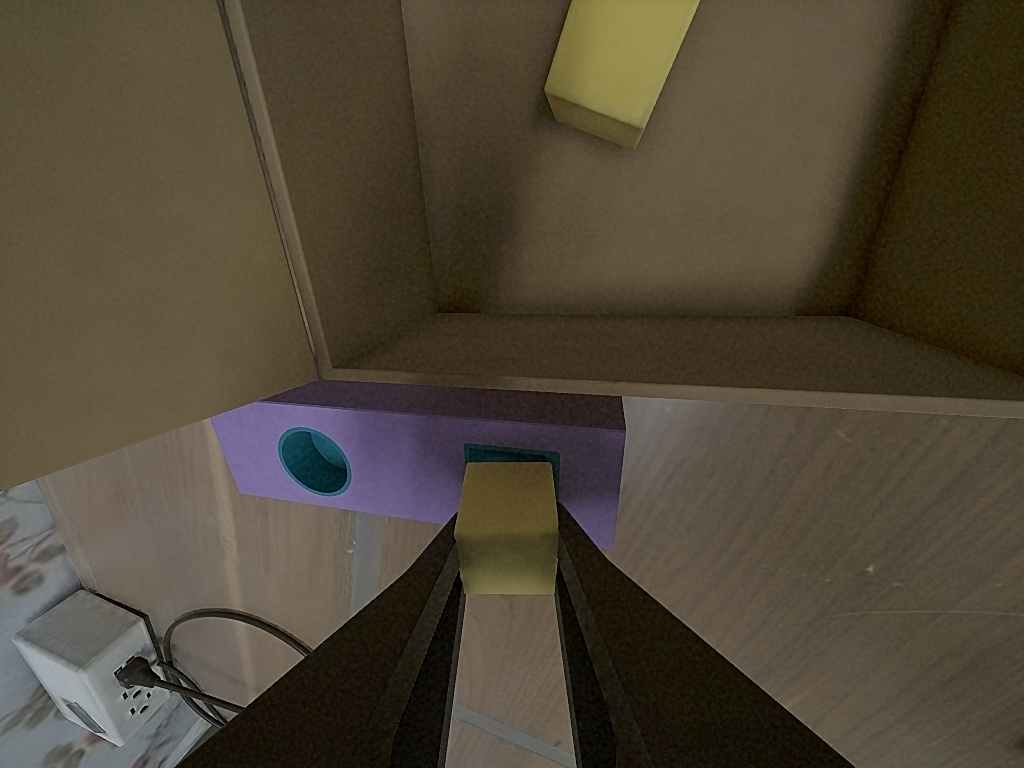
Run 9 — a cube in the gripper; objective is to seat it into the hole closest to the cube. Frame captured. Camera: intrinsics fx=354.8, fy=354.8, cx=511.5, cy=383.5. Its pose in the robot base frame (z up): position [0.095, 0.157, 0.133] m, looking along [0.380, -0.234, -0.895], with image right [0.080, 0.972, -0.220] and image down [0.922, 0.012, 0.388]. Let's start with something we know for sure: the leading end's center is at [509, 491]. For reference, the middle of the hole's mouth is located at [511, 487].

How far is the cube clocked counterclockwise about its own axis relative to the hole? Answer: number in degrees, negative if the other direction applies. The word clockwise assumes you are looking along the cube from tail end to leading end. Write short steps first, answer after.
Across its leading end, its midline runs from [469, 491] to [550, 491]
Matched to the hole, that would run from [469, 492] to [550, 490]
So it's rolled about 2° clockwise
Final answer: -2
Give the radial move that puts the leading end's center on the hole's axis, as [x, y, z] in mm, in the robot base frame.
[2.2, -0.6, 0.0]
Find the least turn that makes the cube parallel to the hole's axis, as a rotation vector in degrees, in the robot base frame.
[11, -7, 0]
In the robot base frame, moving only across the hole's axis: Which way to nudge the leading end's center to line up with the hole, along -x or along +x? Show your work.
Move right ≈ 0.2 mm, along [0.34, 0.94, 0.00]
Move farther from the camera ≈ 2.3 mm, along [0.94, -0.34, 0.00]
x: 0.2 × 0.34 + 2.3 × 0.94 = 2.2 mm
Final answer: +x
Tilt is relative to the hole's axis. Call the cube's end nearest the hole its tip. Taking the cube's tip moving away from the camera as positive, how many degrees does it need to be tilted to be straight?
3°
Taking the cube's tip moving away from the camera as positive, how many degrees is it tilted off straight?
-3°
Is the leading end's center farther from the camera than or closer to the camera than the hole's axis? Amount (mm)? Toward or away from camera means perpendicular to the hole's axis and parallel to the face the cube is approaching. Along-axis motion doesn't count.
2.3 mm closer
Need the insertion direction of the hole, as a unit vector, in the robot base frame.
[0.00, 0.00, -1.00]
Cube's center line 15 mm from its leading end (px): [508, 531]
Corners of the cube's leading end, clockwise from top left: [466, 461], [551, 460], [548, 519], [472, 519]
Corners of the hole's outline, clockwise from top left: [468, 447], [554, 456], [553, 525], [474, 514]
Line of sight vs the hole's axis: 41°
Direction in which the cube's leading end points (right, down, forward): [0.02, -0.49, 0.87]
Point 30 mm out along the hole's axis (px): [486, 562]
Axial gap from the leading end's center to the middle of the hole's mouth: 4.8 mm
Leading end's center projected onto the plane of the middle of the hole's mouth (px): [513, 482]
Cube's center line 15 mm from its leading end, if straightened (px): [497, 526]
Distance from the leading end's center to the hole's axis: 2.3 mm
